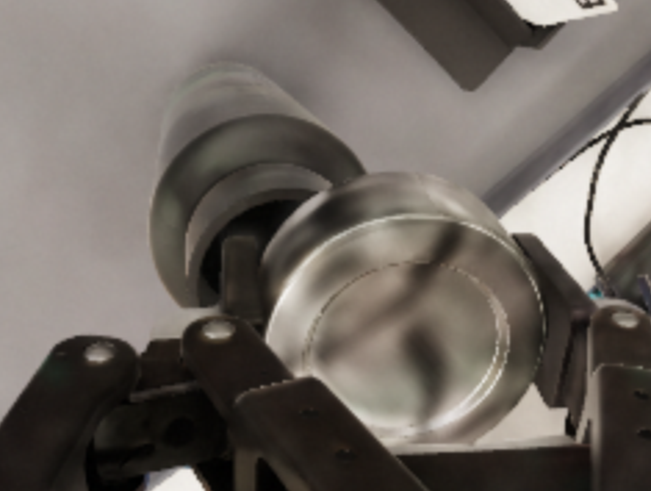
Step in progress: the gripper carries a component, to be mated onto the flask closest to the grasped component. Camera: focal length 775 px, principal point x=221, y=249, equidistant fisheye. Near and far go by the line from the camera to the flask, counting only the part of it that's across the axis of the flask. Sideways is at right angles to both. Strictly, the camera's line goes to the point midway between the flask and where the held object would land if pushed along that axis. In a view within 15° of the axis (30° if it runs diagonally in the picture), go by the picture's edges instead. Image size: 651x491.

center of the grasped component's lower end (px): x=387, y=297
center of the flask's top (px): x=286, y=285
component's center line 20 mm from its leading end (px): x=405, y=348
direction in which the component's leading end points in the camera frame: [0.01, -0.43, 0.90]
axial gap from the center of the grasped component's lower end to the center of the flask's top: 28.9 mm
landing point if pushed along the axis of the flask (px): x=357, y=254

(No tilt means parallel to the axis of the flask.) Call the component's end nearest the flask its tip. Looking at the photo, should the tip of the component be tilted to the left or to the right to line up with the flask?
To the left.

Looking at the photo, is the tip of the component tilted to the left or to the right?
To the right.

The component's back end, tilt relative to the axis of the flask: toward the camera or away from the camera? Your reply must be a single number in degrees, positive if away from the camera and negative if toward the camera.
+5
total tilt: 9 deg
